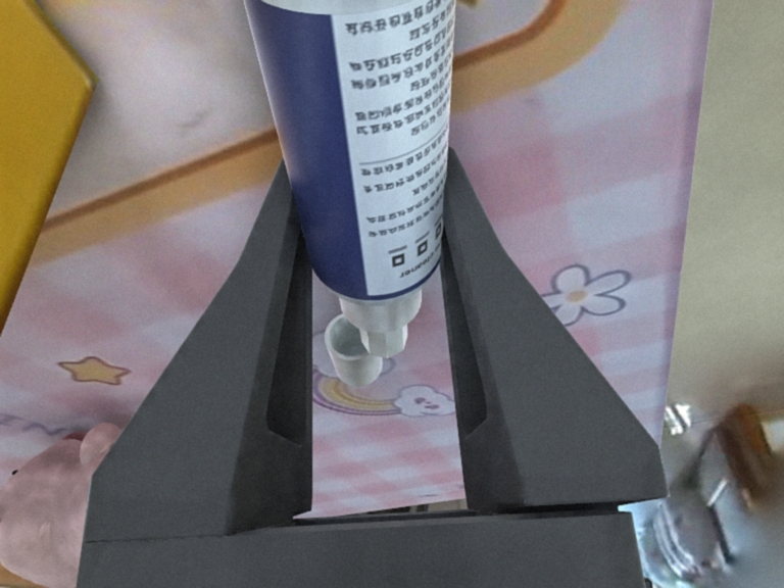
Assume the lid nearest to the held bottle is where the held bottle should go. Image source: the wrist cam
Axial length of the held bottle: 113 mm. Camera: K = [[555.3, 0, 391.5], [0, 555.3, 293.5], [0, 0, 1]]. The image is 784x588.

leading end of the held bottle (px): [384, 338]
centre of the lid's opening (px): [352, 335]
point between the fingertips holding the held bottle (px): [369, 165]
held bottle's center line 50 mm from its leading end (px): [373, 225]
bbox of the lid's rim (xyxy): [329, 315, 376, 355]
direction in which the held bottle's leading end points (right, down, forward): [0.04, 0.58, 0.82]
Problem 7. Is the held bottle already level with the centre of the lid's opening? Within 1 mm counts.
no
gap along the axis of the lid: 10.7 mm
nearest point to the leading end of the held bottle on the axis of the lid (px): [349, 317]
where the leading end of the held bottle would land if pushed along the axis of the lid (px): [386, 354]
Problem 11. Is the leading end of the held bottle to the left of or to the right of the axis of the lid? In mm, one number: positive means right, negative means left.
9.7
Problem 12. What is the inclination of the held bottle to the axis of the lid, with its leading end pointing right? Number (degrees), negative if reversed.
0
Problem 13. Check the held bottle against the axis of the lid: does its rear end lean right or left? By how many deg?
0 deg
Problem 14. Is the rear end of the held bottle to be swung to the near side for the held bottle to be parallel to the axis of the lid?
yes
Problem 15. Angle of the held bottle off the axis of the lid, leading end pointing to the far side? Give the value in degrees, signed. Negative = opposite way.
-2
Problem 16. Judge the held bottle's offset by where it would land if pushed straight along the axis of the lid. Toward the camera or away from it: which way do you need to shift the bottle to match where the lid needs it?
Away
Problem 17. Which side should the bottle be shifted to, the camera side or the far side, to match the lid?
The far side, 9.2 mm.
